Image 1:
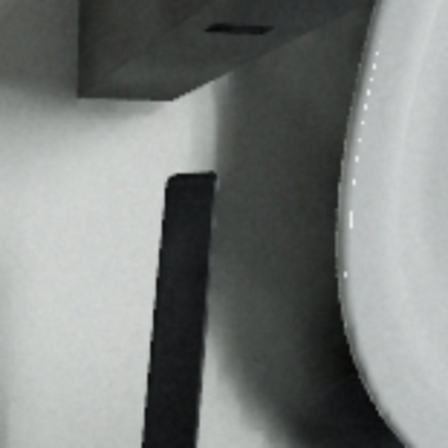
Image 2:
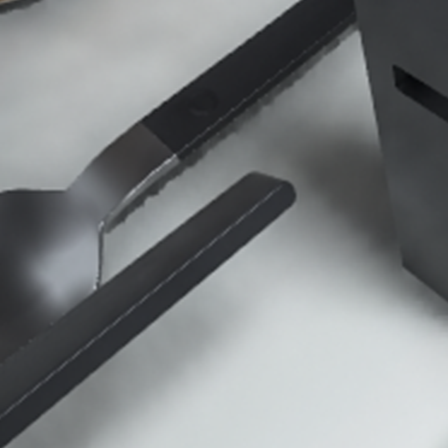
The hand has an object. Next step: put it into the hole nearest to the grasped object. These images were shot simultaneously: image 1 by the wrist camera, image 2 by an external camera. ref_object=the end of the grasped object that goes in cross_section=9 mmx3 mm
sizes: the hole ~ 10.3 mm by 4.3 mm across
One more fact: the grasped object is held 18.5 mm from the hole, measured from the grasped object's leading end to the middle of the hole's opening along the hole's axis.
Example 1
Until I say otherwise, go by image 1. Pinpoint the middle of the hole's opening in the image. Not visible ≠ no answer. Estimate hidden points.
(238, 29)
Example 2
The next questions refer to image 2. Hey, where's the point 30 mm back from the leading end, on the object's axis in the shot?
(54, 360)
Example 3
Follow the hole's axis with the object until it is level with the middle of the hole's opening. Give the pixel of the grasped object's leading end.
(393, 78)
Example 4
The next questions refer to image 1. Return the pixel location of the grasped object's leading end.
(192, 172)
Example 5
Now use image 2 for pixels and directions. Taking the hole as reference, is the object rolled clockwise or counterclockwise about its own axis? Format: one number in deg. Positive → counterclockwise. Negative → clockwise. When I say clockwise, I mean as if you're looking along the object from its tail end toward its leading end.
30
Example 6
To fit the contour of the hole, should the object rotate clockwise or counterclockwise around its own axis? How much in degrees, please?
Clockwise, 30°
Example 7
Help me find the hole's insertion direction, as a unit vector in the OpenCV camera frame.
[0.70, -0.68, 0.23]
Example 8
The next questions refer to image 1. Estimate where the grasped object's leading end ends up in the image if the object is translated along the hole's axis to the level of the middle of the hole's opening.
(206, 28)
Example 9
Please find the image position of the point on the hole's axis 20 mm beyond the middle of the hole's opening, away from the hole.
(222, 183)
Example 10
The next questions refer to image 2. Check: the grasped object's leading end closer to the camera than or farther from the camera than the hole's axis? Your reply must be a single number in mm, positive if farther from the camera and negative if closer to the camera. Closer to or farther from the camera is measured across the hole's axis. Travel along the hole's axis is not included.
3
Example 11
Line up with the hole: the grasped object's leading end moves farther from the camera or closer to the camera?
Closer
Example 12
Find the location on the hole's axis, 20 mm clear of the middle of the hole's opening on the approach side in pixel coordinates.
(300, 212)
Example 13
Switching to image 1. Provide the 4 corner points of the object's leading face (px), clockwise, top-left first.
(166, 172), (218, 169), (219, 172), (168, 176)
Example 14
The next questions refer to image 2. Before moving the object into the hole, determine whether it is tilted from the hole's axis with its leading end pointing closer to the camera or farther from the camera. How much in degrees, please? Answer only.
Farther, 2°
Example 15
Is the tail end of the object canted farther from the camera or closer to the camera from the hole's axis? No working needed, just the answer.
Closer
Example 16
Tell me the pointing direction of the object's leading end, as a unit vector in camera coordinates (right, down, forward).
[0.72, -0.64, 0.27]
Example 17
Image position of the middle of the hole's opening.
(426, 96)
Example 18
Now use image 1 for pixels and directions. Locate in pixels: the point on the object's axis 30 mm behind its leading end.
(175, 367)
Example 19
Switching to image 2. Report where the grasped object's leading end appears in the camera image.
(279, 180)
